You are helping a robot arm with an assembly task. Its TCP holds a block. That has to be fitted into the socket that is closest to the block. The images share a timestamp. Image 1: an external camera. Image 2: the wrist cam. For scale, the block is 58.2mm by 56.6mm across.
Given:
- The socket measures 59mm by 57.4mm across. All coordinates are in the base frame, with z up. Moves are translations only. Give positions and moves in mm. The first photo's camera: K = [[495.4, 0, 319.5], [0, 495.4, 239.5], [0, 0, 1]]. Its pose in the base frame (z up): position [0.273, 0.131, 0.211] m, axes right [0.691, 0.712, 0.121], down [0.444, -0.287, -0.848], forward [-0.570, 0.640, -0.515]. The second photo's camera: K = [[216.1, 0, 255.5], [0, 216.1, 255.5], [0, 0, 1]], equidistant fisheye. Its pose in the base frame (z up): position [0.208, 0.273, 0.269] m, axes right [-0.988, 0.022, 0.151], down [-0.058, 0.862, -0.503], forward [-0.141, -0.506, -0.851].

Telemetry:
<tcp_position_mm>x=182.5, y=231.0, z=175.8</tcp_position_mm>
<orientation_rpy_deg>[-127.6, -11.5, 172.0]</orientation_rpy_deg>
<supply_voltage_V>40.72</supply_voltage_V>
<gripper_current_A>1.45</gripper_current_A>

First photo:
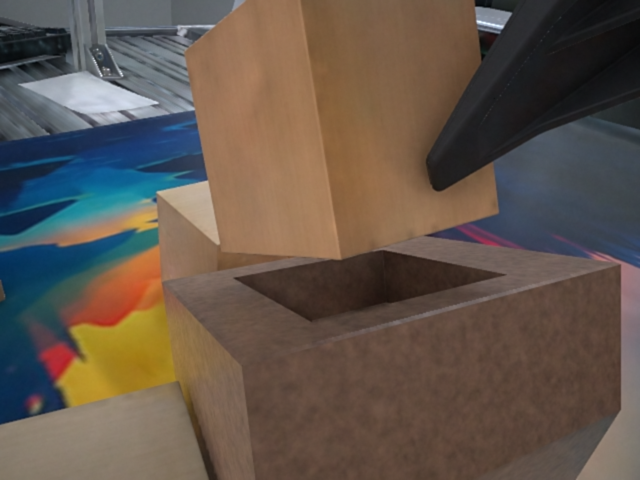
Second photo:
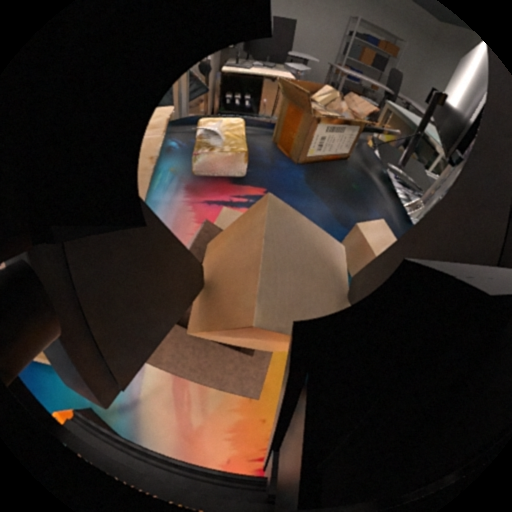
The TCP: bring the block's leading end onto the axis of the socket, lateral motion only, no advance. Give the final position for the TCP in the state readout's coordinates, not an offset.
x=182.7, y=230.9, z=175.9
